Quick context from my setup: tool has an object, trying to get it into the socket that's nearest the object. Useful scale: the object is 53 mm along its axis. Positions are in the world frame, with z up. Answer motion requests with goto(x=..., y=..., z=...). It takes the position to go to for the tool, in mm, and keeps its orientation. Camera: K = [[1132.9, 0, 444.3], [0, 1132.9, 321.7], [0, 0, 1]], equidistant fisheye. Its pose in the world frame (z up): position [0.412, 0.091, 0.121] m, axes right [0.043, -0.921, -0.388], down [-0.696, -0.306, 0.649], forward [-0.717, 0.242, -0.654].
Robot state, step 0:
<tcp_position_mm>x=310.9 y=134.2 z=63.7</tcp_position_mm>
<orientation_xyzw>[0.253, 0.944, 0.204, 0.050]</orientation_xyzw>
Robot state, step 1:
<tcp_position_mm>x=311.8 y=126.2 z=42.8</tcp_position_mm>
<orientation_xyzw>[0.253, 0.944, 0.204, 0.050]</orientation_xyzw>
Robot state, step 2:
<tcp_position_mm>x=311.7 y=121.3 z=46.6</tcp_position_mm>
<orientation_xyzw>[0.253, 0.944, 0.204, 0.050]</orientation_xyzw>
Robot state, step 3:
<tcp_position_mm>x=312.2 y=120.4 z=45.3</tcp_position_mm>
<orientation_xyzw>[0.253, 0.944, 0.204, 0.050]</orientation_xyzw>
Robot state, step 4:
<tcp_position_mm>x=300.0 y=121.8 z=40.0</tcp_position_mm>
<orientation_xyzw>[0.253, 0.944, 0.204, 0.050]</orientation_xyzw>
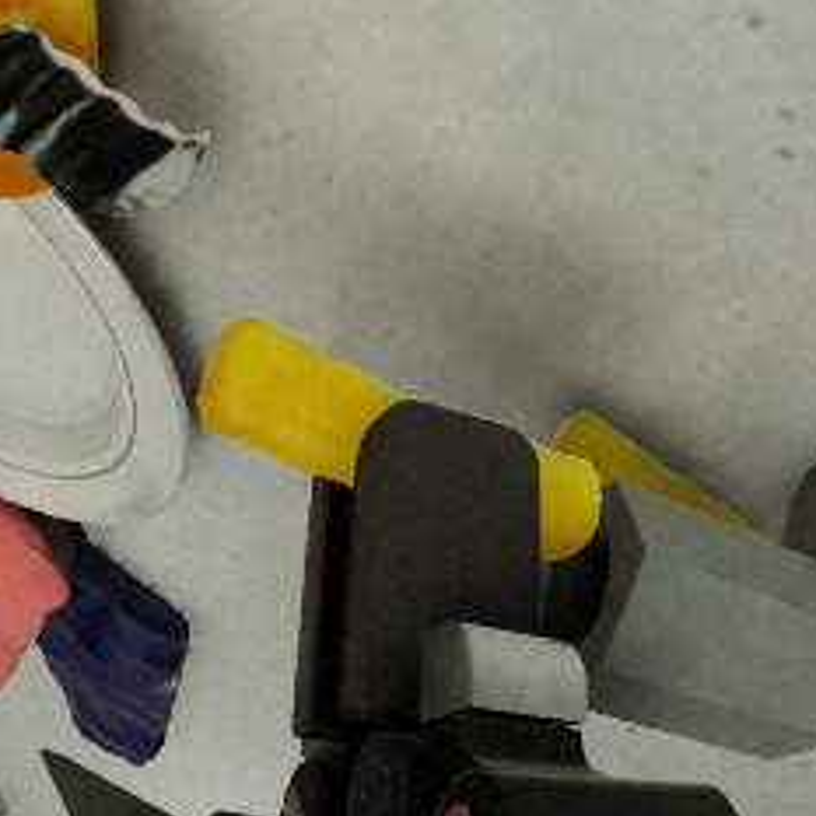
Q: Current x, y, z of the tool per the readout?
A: x=300.0 y=121.8 z=40.0
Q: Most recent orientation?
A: [0.253, 0.944, 0.204, 0.050]
